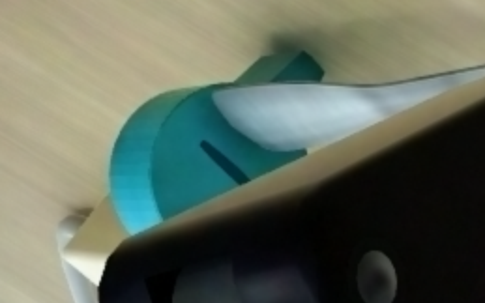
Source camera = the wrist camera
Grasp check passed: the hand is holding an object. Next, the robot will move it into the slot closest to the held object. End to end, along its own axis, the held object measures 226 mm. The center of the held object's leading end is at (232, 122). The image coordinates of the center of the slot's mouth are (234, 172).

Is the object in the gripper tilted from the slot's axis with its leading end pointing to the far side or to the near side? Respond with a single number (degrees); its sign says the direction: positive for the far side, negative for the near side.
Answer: -1
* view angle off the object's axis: 32°
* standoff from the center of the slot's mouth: 2.0 mm
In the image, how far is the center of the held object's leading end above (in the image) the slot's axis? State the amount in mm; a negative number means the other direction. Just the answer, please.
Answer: 12.2
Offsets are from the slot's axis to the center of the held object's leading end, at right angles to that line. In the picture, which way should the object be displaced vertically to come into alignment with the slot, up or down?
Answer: Down
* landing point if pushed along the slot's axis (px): (228, 122)
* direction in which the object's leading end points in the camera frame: [-0.71, 0.12, 0.70]
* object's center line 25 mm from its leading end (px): (290, 112)
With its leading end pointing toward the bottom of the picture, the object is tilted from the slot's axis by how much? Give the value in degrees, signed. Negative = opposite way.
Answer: 3
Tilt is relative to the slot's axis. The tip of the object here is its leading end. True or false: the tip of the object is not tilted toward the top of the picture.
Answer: True
